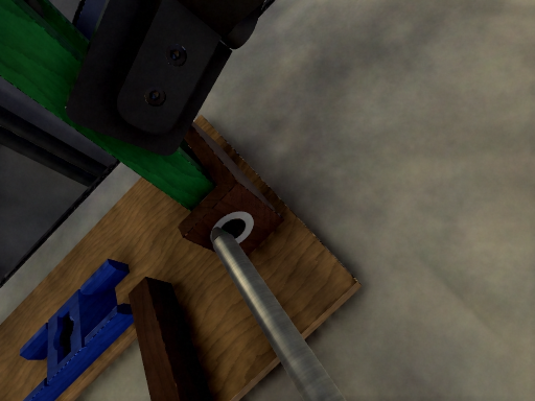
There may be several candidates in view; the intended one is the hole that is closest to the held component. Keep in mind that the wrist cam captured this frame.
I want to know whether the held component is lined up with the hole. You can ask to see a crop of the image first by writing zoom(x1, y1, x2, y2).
zoom(160, 200, 270, 310)
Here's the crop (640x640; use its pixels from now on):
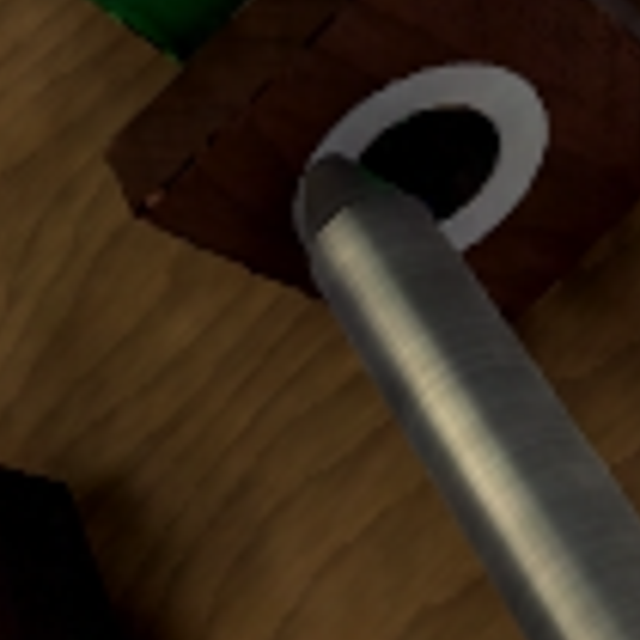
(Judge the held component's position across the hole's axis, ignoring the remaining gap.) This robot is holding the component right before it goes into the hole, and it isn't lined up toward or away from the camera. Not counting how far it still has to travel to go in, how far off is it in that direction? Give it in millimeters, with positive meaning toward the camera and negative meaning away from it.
+8 mm
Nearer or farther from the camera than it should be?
nearer
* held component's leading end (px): [324, 171]
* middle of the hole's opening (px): [423, 172]
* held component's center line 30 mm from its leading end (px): [527, 488]
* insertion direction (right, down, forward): [-0.51, -0.57, 0.65]
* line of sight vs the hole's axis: 50°
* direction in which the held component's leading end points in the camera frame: [-0.52, -0.56, 0.64]
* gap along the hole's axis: 0.2 cm
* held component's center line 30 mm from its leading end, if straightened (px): [519, 492]
